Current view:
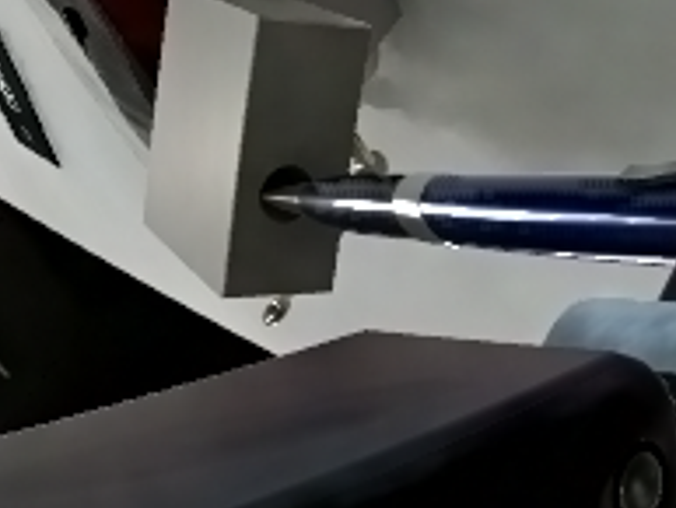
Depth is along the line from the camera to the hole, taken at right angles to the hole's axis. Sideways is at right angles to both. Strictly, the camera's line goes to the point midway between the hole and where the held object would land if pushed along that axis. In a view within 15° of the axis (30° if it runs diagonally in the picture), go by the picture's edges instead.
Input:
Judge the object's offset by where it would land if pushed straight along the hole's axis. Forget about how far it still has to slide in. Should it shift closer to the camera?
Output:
No

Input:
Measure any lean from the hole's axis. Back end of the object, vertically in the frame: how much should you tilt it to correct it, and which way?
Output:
15°, down

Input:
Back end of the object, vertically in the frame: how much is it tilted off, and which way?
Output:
15°, up
